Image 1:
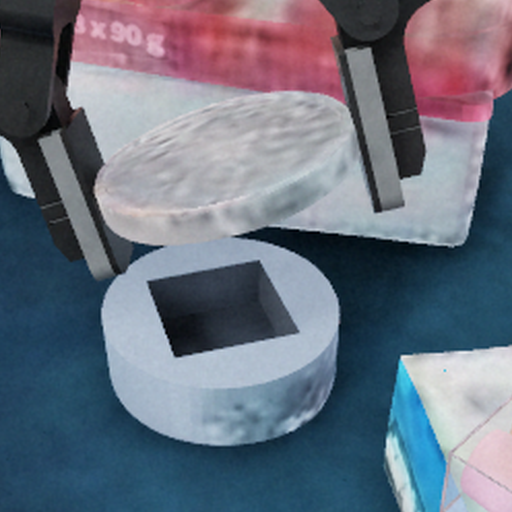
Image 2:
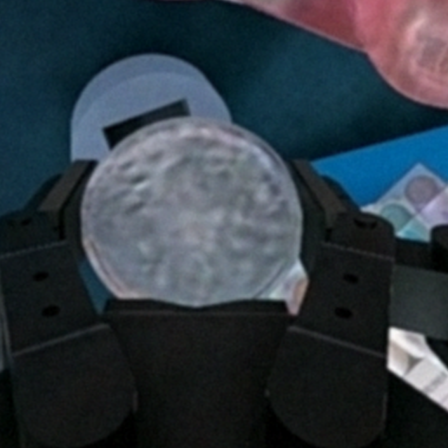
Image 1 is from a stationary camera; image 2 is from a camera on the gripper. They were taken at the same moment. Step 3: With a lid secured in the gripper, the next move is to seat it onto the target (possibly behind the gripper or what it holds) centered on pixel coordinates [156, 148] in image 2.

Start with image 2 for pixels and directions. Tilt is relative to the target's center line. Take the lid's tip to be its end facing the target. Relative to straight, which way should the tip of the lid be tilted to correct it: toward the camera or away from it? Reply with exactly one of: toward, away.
toward

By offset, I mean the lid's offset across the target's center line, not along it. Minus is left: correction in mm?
-2.8 mm

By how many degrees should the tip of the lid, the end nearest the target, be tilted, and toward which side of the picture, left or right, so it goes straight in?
12° to the left
